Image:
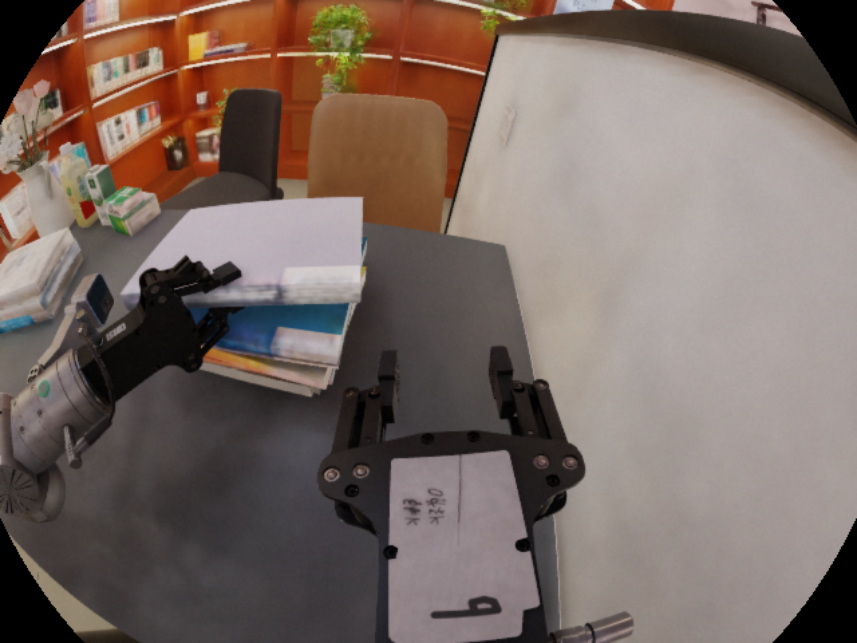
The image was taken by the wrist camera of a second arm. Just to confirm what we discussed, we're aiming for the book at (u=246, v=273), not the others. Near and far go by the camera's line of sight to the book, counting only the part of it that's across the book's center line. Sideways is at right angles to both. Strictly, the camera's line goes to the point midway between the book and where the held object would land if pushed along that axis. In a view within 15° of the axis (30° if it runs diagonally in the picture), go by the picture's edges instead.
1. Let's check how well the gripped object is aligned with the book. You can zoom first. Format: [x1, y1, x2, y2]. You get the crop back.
[100, 90, 480, 470]
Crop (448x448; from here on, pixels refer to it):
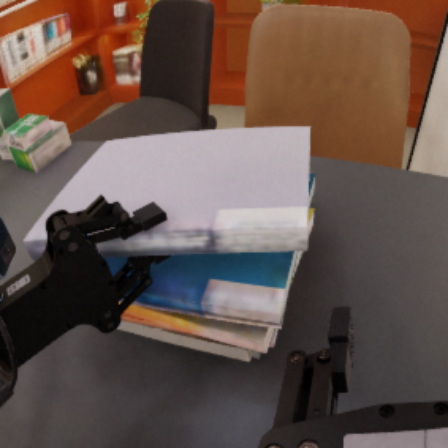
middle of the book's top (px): [173, 216]
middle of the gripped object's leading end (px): [180, 191]
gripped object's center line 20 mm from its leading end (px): [176, 171]
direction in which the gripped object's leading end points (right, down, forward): [-0.11, 0.73, 0.68]
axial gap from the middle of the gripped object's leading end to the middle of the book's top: 17.5 mm
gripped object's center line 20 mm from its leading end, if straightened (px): [176, 172]
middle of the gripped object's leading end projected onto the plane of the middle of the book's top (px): [183, 207]
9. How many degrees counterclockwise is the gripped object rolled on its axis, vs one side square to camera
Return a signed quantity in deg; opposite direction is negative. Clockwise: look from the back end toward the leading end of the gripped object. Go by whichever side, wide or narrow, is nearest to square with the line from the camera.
-23
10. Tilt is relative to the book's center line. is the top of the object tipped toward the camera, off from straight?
no
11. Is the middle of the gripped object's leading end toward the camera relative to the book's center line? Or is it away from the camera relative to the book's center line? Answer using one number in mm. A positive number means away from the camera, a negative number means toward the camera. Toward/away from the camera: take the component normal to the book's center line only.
8.5
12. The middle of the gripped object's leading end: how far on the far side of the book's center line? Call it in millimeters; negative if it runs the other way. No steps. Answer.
8.5
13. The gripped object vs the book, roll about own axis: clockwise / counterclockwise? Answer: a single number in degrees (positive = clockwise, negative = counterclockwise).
-9
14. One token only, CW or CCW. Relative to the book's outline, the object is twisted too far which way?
CCW
